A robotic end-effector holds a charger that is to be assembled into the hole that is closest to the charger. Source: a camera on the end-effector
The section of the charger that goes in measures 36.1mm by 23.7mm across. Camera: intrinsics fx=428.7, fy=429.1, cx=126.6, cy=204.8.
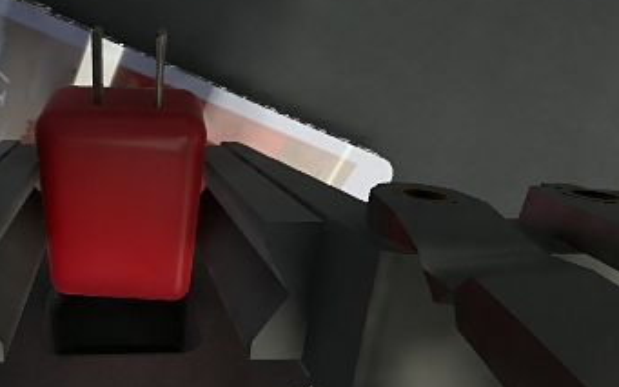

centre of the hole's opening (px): [119, 314]
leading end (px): [121, 273]
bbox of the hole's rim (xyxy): [35, 281, 205, 355]
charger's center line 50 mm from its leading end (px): [120, 96]
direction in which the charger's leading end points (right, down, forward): [0.00, 0.83, 0.56]
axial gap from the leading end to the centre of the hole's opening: 3.8 mm
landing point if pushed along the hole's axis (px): [121, 284]
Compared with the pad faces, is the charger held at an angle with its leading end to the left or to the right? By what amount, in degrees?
right, 1°
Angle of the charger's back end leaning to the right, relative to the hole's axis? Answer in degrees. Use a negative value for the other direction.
0
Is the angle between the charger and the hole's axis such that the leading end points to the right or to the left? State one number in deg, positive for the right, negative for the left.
0
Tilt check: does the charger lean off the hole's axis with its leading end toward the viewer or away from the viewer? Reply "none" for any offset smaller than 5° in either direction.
away
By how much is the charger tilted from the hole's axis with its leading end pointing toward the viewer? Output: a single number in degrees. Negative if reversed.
-7
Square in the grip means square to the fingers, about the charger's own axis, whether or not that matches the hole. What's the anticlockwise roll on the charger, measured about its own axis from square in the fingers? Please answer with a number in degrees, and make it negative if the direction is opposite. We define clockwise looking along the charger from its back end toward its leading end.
-6
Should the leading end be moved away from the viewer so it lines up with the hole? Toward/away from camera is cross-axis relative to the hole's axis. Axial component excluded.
no
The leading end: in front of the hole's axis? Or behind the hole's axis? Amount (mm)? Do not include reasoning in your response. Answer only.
behind, 12.3 mm
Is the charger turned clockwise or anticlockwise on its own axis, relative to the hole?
clockwise
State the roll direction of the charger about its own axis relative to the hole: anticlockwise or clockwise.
clockwise
